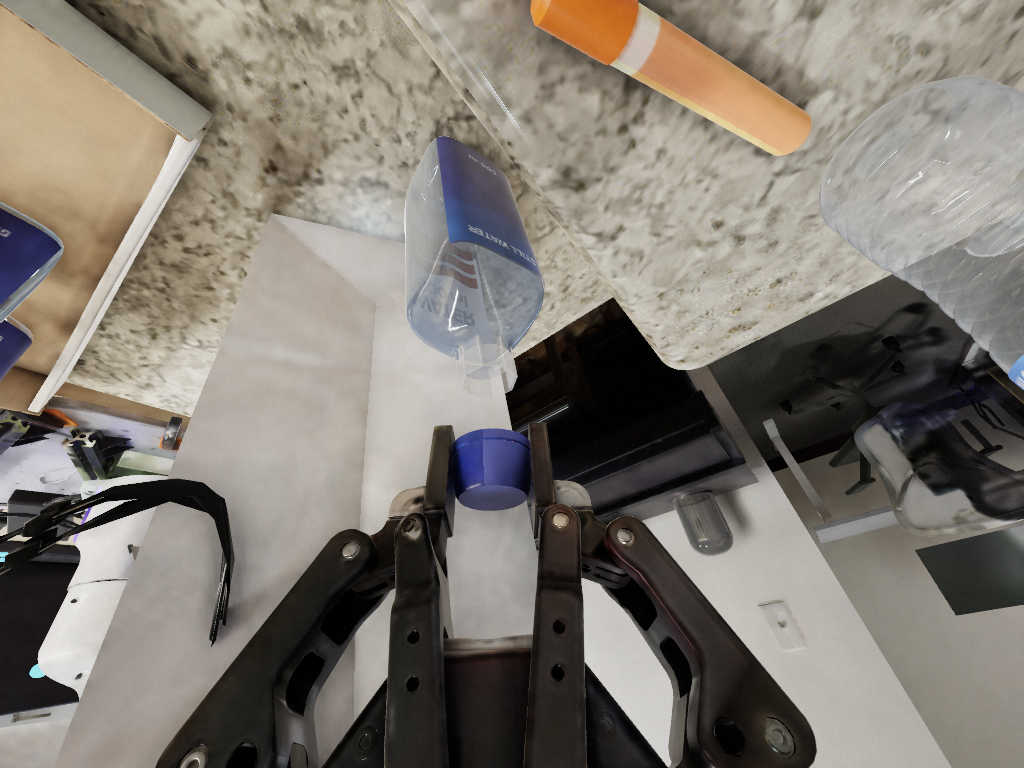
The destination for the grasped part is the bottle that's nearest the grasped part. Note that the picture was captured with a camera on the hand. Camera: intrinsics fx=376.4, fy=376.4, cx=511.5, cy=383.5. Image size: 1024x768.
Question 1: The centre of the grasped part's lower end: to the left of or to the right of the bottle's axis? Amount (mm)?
left, 2.4 mm

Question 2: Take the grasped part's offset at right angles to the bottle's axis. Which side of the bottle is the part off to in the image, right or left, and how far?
Left, 2.4 mm

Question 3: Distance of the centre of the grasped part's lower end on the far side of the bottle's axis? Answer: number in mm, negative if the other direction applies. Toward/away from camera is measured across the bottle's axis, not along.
4.0
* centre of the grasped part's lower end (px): x=491, y=446
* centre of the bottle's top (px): x=488, y=382
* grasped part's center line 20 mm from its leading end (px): x=492, y=494
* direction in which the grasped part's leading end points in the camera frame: [-0.05, -0.79, 0.61]
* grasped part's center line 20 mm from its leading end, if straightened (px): x=498, y=494
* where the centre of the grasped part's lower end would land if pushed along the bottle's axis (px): x=483, y=388
